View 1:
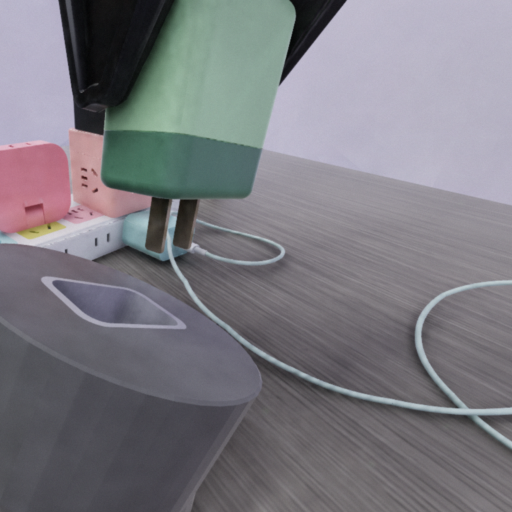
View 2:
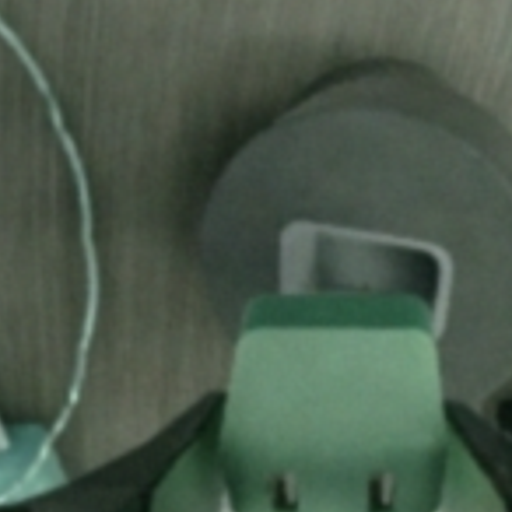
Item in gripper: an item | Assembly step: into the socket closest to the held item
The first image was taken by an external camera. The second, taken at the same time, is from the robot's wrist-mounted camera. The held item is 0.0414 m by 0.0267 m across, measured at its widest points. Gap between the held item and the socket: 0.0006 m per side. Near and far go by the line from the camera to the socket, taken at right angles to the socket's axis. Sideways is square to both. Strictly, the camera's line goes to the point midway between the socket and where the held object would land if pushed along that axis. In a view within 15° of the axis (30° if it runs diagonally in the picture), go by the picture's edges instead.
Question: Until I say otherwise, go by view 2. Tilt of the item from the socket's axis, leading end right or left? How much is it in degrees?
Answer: Left, 17°
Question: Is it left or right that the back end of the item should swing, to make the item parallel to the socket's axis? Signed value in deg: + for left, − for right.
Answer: 17
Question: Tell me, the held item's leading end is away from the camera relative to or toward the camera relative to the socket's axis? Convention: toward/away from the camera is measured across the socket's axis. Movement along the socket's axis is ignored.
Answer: Toward
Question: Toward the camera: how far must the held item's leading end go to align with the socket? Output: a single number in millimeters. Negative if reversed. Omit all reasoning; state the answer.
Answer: -8.5
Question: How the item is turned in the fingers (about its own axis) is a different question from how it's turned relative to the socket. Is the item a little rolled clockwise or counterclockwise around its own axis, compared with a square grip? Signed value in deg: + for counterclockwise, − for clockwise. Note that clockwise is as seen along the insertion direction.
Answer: 1
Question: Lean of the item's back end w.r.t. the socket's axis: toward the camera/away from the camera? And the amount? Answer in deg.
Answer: Away, 1°
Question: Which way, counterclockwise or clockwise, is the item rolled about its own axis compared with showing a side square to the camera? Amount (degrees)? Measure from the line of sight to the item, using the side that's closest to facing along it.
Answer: Counterclockwise, 2°
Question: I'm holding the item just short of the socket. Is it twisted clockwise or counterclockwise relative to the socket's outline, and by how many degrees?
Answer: Counterclockwise, 3 degrees.
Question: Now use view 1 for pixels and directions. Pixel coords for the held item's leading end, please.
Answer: [168, 249]
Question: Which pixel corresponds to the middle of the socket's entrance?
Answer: [118, 303]
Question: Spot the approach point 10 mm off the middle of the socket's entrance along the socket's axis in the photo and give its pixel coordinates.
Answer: [129, 276]
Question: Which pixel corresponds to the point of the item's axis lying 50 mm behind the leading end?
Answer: [202, 45]
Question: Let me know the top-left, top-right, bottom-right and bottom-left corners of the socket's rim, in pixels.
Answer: [45, 278], [133, 290], [184, 326], [94, 322]
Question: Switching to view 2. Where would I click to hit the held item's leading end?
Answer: [339, 293]
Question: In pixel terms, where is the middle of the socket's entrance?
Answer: [362, 284]
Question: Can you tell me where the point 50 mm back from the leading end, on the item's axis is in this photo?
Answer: [334, 448]
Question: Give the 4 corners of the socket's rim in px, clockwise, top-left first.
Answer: [291, 226], [443, 253], [430, 340], [289, 312]
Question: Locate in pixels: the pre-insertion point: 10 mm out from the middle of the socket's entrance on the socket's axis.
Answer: [352, 300]
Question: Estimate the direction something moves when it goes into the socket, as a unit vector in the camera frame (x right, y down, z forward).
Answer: [0.26, -0.51, 0.82]
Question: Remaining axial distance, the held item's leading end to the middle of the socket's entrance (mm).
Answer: 23.4 mm
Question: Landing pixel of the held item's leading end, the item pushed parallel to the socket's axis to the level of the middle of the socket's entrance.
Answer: [363, 254]
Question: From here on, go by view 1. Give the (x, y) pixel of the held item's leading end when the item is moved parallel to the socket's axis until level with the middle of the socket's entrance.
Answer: [136, 317]
